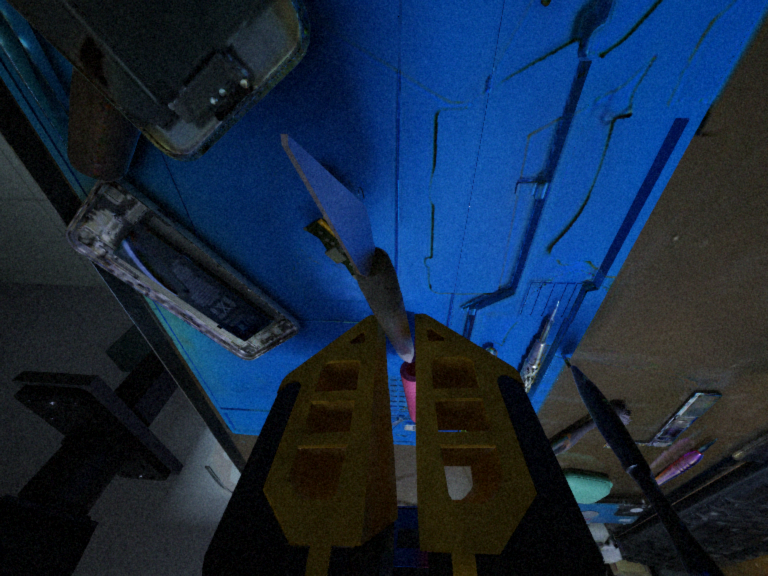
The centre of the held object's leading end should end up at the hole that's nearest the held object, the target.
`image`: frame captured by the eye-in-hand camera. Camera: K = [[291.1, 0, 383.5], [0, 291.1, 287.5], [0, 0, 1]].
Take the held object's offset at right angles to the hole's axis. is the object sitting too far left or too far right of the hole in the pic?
too far left
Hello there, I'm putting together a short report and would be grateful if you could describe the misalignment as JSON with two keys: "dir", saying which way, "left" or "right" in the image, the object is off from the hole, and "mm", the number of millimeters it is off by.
{"dir": "left", "mm": 2.0}
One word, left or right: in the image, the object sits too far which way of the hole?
left
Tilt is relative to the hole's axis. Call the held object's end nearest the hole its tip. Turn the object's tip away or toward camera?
toward
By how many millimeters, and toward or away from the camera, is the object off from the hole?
4.7 mm away from the camera.
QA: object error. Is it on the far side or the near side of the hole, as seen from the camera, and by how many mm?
Far side, 4.7 mm
